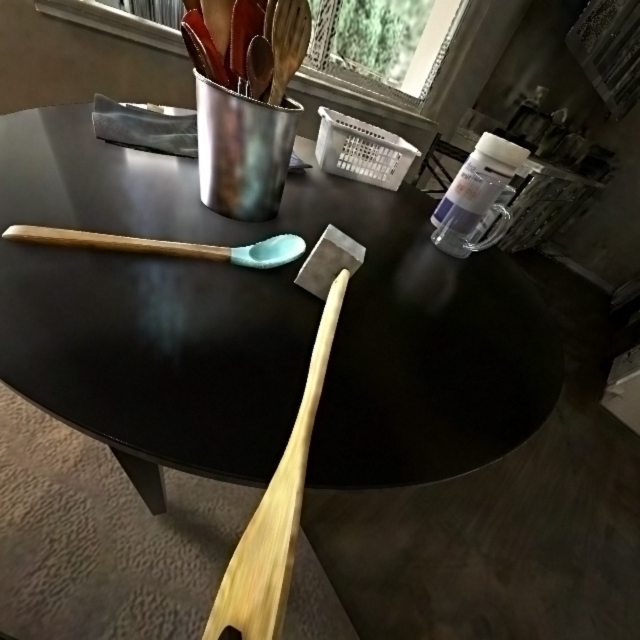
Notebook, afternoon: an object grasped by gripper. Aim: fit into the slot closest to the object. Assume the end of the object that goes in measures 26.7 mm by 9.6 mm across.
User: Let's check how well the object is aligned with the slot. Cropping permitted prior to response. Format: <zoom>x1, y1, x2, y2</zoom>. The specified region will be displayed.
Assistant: <zoom>290, 240, 400, 350</zoom>
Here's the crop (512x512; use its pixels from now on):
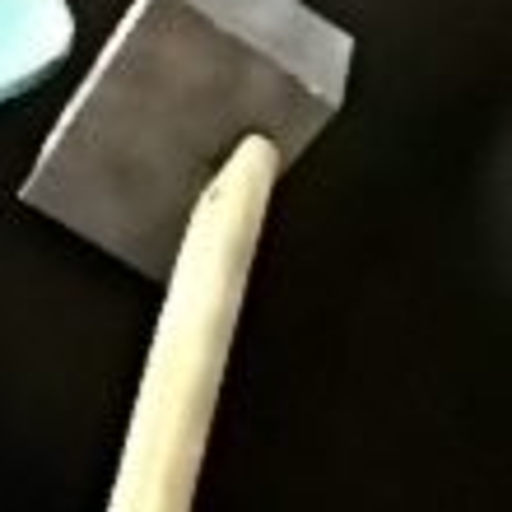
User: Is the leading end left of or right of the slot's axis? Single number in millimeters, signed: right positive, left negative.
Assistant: 3
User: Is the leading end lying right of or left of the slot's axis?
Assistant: Right
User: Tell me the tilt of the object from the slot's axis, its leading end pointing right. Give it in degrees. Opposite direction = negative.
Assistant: -1
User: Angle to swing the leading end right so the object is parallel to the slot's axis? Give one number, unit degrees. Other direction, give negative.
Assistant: 1
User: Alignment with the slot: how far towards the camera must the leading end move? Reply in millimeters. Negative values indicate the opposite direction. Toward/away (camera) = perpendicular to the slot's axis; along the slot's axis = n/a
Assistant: -9
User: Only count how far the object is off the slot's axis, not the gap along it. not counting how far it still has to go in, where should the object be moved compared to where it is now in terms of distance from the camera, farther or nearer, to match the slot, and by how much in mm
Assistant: farther, 9 mm
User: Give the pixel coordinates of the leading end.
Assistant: (238, 176)
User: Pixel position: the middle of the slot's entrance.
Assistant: (230, 163)
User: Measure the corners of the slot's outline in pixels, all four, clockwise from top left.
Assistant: (242, 114), (277, 137), (218, 210), (184, 189)
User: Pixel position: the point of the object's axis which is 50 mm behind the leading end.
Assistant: (205, 303)
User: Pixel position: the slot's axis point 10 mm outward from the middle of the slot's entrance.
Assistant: (223, 184)
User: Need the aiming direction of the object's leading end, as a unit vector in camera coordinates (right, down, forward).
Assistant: [0.20, -0.65, 0.73]
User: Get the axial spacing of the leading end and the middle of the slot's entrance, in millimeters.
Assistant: 18 mm
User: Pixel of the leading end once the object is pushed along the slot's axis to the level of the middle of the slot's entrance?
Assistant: (249, 137)
